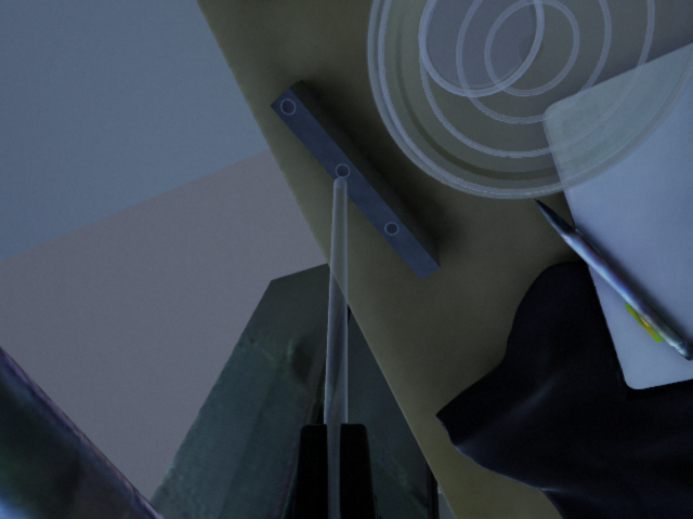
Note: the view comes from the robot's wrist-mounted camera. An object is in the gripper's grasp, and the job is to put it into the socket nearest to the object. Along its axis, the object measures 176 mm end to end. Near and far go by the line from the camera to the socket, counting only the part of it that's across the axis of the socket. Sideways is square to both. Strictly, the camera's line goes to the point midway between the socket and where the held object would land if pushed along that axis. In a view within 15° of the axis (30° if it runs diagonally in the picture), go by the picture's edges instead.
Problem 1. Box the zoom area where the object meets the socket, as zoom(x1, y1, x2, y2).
zoom(290, 130, 400, 240)
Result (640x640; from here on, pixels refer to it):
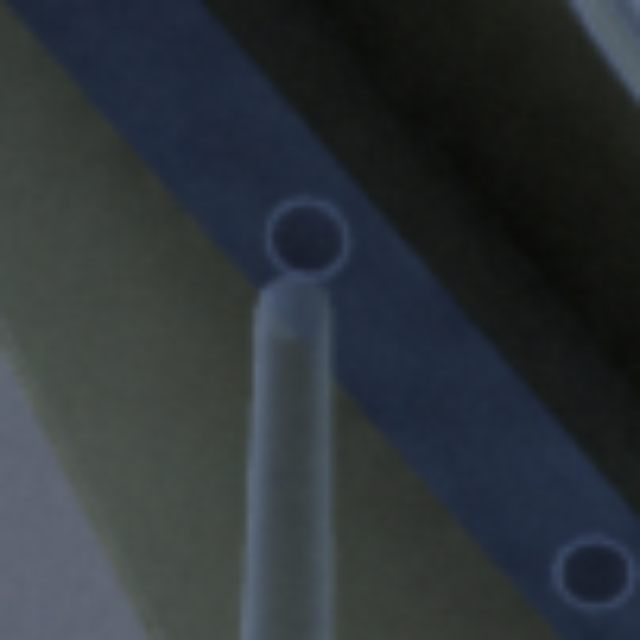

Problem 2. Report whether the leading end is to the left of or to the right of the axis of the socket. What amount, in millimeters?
Right, 1.3 mm

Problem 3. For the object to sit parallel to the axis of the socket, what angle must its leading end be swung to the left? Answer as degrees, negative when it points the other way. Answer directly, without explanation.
-11

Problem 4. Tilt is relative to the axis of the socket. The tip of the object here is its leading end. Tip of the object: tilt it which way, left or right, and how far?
11° to the right

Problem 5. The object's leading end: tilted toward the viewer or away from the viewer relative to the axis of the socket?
Toward

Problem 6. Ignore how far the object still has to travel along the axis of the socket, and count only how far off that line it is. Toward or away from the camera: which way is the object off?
Toward the camera

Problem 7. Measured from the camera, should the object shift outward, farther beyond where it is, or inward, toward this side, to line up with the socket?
Outward

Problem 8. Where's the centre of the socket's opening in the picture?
[307, 239]

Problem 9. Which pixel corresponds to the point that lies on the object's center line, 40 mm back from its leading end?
[288, 588]

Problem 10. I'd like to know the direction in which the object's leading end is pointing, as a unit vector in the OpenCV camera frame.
[0.00, -0.62, 0.78]

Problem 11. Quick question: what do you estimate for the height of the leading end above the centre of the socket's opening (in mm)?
32.0 mm

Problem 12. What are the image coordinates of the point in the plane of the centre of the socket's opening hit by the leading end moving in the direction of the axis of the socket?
[343, 193]

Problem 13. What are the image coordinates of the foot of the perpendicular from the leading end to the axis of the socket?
[254, 358]
